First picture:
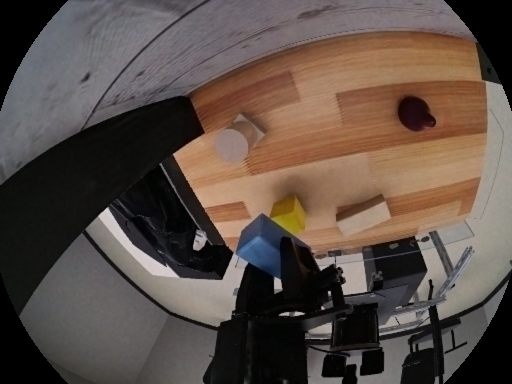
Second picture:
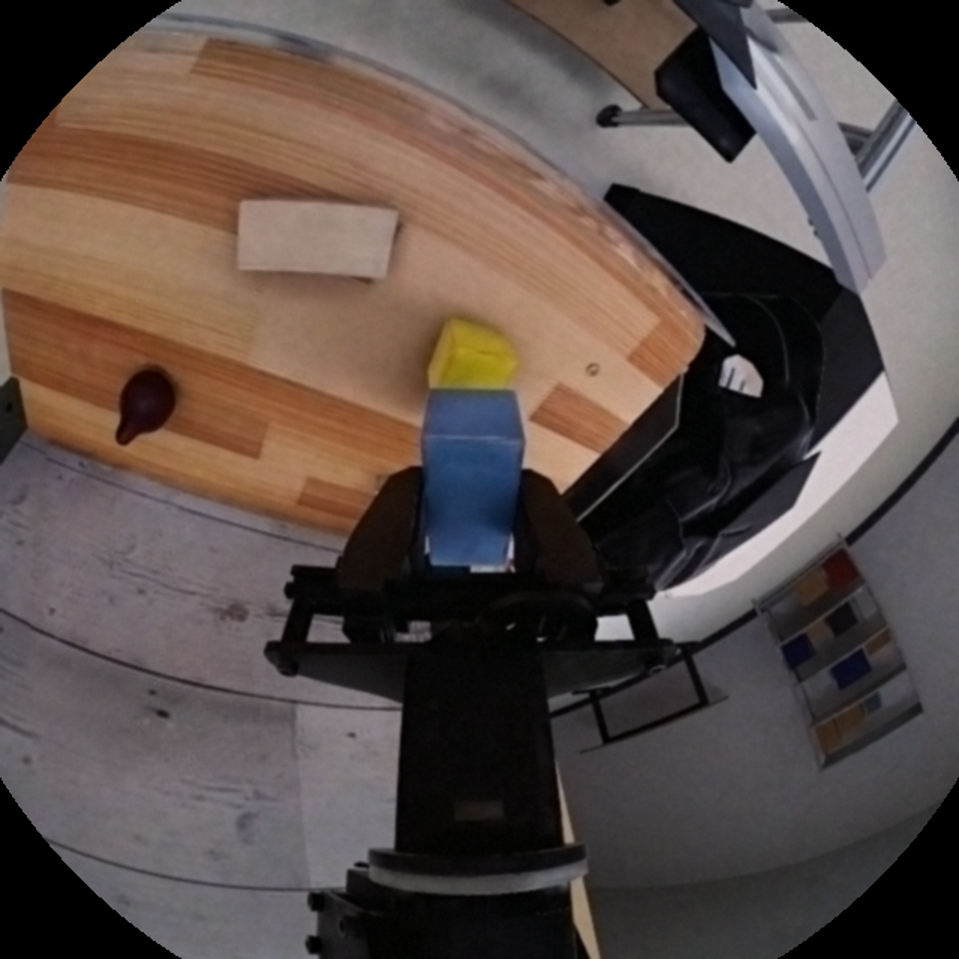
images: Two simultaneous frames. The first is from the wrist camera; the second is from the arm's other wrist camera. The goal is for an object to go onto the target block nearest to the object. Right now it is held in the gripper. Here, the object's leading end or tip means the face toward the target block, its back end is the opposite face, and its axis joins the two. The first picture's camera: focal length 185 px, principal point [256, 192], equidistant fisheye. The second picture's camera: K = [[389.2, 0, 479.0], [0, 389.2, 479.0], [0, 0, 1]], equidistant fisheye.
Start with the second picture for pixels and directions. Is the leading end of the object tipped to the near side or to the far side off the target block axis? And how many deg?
Far side, 5.2°
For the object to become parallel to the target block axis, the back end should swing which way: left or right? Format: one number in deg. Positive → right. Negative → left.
7.2
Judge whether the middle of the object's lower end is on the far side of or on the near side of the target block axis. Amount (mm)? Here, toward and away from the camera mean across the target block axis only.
Far side, 10 mm
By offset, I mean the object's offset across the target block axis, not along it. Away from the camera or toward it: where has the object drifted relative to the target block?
Away from it
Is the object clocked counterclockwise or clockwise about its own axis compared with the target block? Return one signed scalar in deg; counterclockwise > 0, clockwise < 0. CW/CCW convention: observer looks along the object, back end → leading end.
19.4
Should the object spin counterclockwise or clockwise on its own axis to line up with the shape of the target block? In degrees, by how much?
Clockwise, 19.4°
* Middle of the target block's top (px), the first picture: [286, 225]
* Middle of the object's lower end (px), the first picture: [277, 239]
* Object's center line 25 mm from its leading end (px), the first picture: [276, 261]
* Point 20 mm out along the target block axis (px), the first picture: [284, 239]
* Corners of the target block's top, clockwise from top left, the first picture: [268, 219], [293, 211], [304, 231], [281, 237]
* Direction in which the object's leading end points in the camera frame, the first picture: [0.12, -0.51, 0.85]
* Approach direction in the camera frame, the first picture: [0.25, -0.55, 0.79]
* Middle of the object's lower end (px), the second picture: [469, 457]
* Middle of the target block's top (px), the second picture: [475, 382]
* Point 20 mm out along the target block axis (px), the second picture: [483, 410]
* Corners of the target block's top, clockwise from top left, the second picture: [455, 342], [521, 361], [492, 418], [430, 404]
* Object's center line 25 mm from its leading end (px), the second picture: [470, 506]
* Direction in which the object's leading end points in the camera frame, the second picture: [-0.03, -0.68, 0.73]
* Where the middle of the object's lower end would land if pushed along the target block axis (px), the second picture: [458, 407]
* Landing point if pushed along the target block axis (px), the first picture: [282, 215]
